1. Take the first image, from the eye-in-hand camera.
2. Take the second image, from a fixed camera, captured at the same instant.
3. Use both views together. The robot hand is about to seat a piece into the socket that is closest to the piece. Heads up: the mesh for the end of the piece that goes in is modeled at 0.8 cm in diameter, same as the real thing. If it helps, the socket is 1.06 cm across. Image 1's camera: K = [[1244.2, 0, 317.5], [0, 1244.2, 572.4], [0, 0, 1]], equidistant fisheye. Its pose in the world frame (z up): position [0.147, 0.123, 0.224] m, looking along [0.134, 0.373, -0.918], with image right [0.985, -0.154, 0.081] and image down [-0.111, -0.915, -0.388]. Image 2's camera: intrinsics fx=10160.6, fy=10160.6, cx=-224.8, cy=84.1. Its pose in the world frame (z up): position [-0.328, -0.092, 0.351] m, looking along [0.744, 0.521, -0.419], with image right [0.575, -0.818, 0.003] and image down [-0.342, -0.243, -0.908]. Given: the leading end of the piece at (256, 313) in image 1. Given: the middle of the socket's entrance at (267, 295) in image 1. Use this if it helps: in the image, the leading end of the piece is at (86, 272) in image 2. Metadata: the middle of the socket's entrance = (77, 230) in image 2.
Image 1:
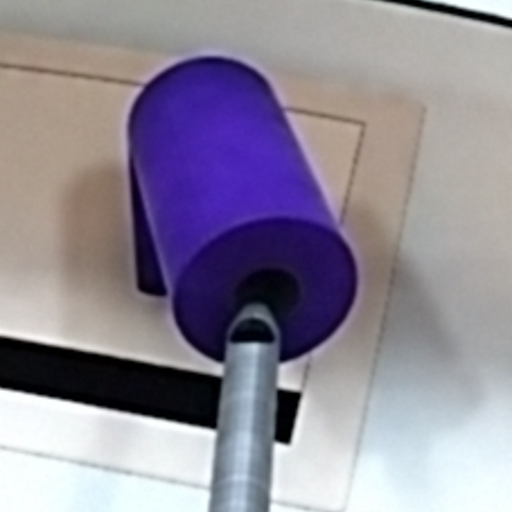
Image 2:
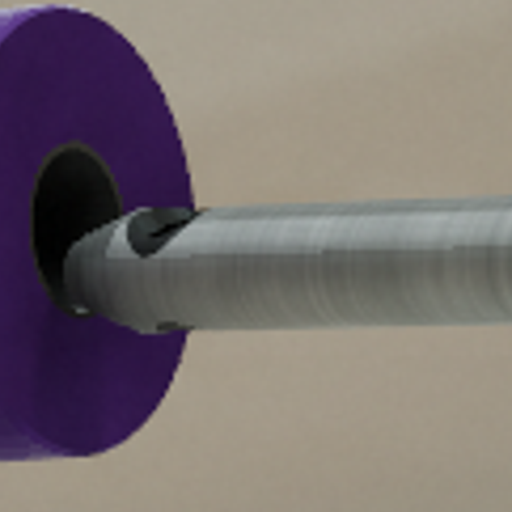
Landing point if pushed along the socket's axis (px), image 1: (254, 309)
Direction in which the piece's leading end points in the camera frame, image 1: [0.01, -0.72, 0.69]
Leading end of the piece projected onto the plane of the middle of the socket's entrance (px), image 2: (70, 274)
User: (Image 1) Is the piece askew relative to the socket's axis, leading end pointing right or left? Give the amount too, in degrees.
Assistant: Right, 13 degrees
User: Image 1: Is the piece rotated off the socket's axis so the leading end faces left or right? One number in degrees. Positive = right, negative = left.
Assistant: 13
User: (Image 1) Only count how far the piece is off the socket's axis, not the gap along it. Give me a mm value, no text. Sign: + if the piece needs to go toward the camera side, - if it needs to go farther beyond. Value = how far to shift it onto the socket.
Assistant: 2
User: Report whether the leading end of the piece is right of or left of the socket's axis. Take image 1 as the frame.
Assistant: Left
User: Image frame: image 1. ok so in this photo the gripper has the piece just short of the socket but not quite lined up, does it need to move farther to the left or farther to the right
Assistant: farther to the right
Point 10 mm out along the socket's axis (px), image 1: (281, 335)
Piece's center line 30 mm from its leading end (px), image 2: (408, 263)
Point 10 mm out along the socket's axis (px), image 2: (207, 220)
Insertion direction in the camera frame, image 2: [-0.82, 0.07, 0.57]
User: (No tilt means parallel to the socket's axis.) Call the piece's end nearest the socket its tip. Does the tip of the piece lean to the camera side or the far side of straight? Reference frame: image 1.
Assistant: It leans to the far side, by 7°.
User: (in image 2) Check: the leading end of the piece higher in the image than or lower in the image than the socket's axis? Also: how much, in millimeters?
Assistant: Lower, 3 mm
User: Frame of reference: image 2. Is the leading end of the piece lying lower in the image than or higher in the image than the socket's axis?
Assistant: Lower
